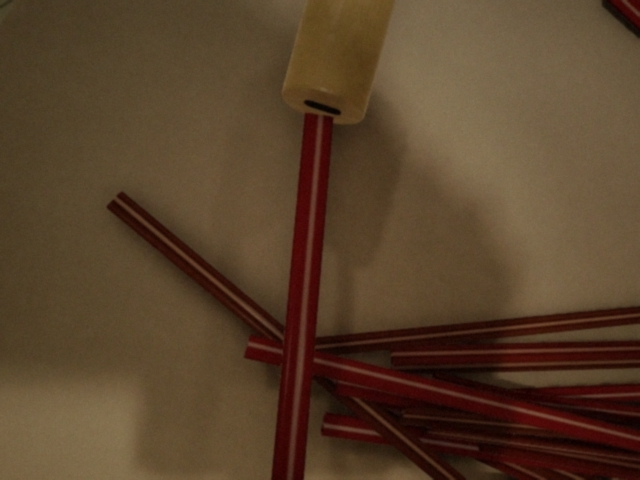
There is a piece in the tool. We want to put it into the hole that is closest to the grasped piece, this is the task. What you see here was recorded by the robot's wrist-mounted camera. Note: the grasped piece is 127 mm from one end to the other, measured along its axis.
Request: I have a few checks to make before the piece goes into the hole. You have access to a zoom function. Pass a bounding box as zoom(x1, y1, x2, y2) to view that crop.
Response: zoom(190, 30, 430, 270)
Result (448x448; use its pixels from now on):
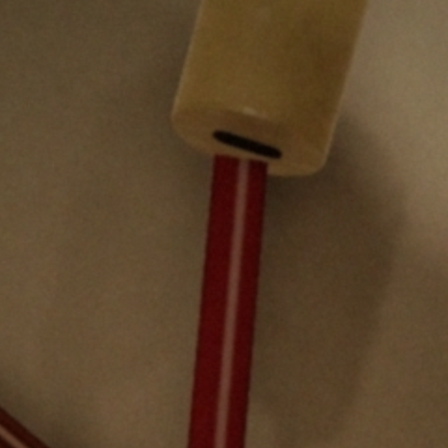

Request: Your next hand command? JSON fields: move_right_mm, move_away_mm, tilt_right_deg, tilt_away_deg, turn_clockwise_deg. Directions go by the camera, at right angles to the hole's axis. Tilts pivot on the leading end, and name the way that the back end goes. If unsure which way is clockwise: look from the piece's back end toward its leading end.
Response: {"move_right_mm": 0.3, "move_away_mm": 3.7, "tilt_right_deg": -10, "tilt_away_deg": 8, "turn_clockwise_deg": 0}
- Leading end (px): [240, 161]
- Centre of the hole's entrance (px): [247, 145]
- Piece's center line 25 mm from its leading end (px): [221, 386]
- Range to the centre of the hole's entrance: 8.1 cm
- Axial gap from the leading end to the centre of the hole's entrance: 0.31 cm
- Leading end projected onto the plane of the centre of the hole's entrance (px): [248, 133]
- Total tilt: 13°
